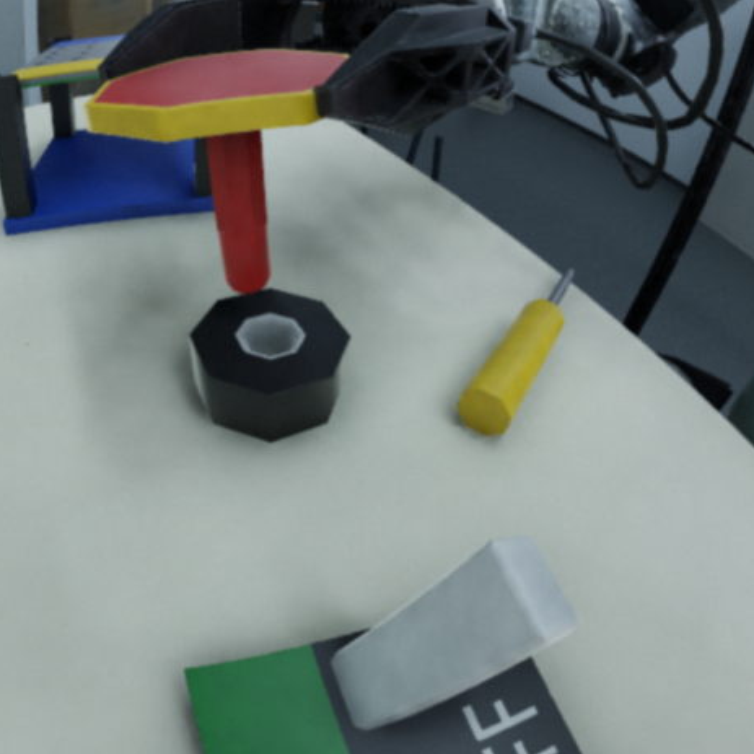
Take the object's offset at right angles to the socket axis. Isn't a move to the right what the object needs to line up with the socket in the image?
Yes
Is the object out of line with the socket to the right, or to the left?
left
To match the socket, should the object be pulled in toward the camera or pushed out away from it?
Pulled in
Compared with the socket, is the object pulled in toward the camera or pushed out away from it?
Pushed out
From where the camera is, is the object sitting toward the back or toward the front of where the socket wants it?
back
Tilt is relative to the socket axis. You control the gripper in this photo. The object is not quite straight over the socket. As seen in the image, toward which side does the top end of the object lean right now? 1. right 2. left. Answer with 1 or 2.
2
